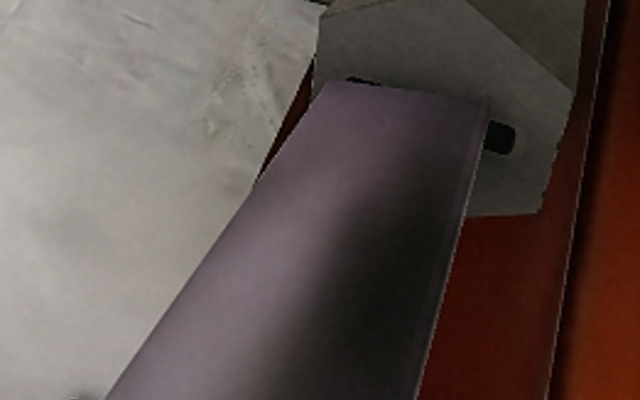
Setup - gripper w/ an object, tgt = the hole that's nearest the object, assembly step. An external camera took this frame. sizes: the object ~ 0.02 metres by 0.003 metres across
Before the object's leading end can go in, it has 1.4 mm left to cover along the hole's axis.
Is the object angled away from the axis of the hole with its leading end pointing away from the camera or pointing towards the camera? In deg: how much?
towards, 1°
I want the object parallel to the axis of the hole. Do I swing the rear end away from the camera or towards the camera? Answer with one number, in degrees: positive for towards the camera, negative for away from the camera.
+1
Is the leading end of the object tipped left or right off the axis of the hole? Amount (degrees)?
left, 1°
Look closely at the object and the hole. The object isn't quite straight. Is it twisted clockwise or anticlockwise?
anticlockwise
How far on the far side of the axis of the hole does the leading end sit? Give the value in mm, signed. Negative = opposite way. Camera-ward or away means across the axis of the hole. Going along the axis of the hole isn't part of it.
-1.4
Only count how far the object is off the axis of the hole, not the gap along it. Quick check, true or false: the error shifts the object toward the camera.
True
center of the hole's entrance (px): [425, 114]
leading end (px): [404, 100]
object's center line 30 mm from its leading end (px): [309, 296]
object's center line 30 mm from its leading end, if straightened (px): [302, 287]
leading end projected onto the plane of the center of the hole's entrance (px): [407, 94]
